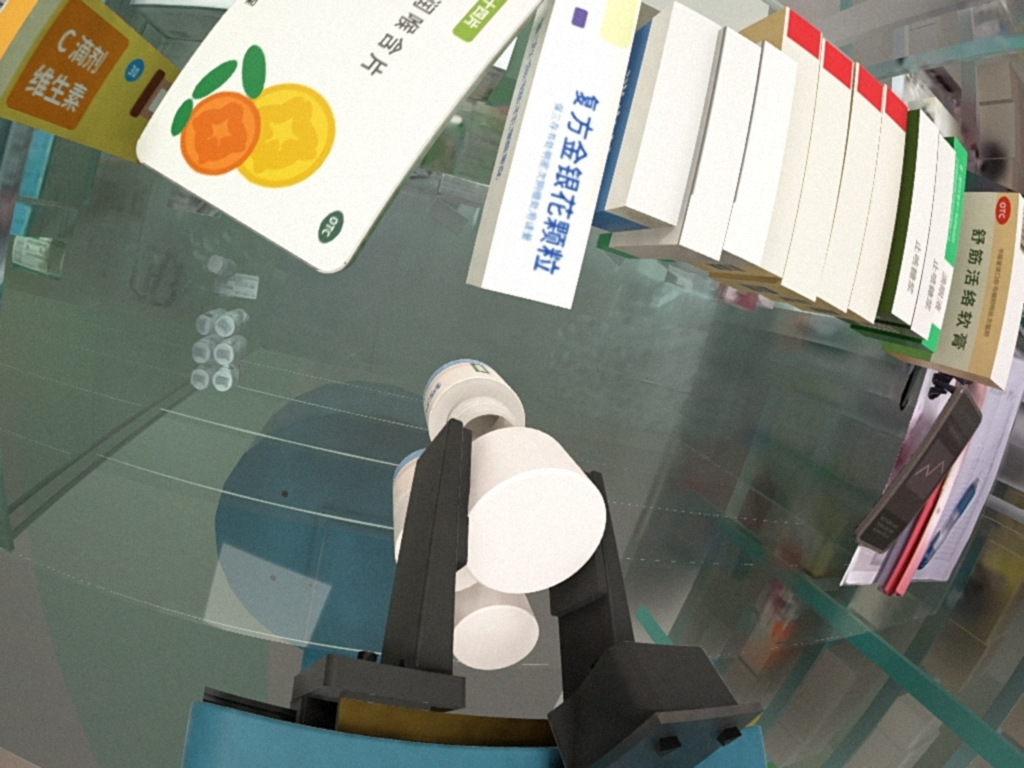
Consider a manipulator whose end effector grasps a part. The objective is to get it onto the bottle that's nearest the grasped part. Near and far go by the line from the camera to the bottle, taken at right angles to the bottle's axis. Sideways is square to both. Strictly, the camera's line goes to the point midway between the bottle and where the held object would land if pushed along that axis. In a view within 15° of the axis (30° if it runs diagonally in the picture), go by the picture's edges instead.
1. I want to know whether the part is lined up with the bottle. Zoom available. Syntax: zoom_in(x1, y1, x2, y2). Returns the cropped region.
zoom_in(390, 330, 620, 560)
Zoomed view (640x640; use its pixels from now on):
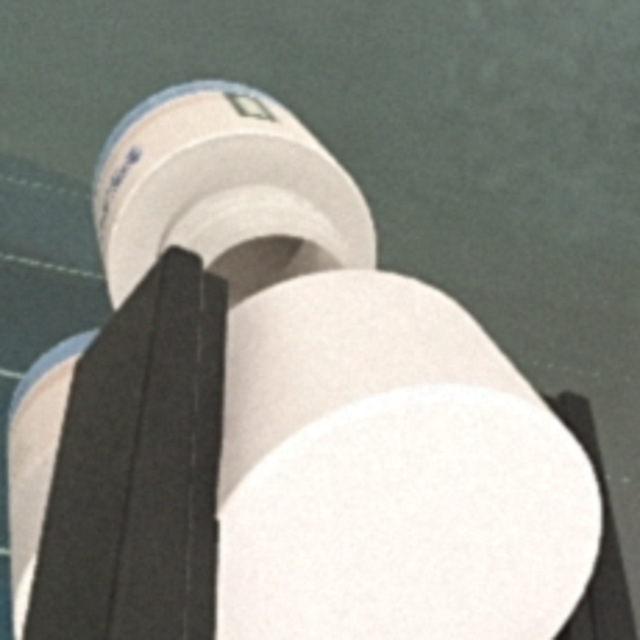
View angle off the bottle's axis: 23°
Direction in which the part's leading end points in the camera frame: [-0.28, -0.32, 0.90]
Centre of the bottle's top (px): [273, 318]

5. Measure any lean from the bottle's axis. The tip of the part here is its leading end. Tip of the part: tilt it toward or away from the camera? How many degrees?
Away, 6°

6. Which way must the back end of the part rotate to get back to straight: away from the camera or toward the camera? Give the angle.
Toward the camera, 6°
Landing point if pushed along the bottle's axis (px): [270, 324]
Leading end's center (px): [330, 438]
